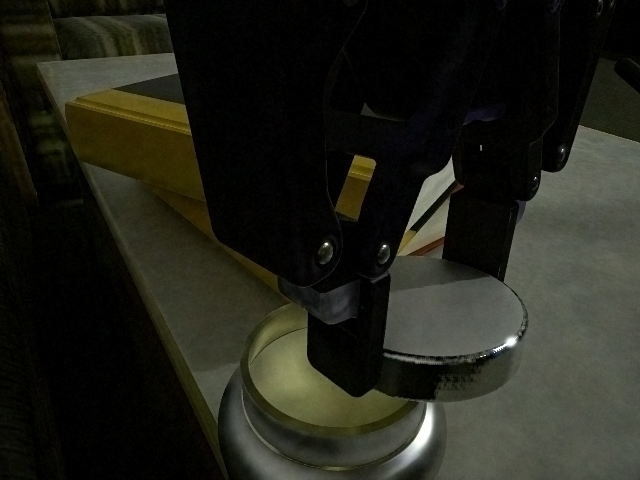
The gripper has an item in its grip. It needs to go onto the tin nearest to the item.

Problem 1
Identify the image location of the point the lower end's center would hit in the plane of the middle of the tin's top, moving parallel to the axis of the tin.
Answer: (414, 346)
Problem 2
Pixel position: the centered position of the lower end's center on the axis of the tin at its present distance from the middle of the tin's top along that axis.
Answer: (335, 339)
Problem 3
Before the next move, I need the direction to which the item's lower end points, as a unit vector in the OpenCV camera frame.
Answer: [0.01, 0.92, 0.39]
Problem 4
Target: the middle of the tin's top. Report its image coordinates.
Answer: (334, 352)
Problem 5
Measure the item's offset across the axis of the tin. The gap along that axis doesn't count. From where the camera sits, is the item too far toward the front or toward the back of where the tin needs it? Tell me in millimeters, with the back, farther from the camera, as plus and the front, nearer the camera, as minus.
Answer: +8.0 mm
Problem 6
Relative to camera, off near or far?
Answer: Far
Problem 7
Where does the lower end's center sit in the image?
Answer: (416, 333)
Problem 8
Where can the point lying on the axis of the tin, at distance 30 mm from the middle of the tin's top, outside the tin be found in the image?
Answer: (338, 276)
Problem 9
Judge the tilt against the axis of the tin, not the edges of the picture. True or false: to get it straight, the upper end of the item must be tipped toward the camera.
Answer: True
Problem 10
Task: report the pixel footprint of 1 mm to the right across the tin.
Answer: 3.1
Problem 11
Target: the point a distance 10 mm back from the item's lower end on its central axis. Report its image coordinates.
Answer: (418, 306)
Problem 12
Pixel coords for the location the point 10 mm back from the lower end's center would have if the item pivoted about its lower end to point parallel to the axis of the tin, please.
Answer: (420, 309)
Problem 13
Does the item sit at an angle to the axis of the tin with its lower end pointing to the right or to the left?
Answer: right
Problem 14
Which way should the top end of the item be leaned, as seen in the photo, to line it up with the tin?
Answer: Right
